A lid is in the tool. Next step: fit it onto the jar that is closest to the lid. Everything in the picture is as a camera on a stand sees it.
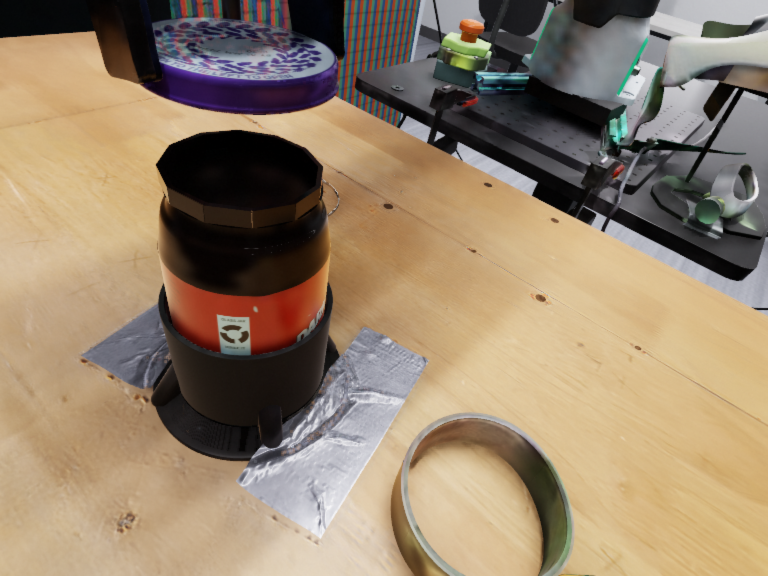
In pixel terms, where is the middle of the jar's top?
[244, 165]

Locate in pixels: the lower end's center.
[240, 74]

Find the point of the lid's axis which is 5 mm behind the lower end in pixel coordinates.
[239, 59]

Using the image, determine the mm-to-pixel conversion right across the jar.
2.8

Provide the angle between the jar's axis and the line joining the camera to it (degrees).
61.0

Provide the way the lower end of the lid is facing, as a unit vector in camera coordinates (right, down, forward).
[-0.16, 0.73, 0.66]

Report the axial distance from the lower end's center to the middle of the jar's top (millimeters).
31.2

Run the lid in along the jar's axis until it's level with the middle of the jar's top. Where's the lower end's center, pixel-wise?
[243, 158]

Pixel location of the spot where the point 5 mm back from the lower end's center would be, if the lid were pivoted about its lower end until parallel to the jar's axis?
[240, 59]

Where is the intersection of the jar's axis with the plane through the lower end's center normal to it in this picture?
[241, 80]

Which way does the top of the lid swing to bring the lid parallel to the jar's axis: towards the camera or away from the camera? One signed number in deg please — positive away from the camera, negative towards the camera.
-0.9

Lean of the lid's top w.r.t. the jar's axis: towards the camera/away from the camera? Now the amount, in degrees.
0.9° away

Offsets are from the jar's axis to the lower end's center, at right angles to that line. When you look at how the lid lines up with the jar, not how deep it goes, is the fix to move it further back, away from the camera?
No

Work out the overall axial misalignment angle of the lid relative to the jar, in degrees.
1.3
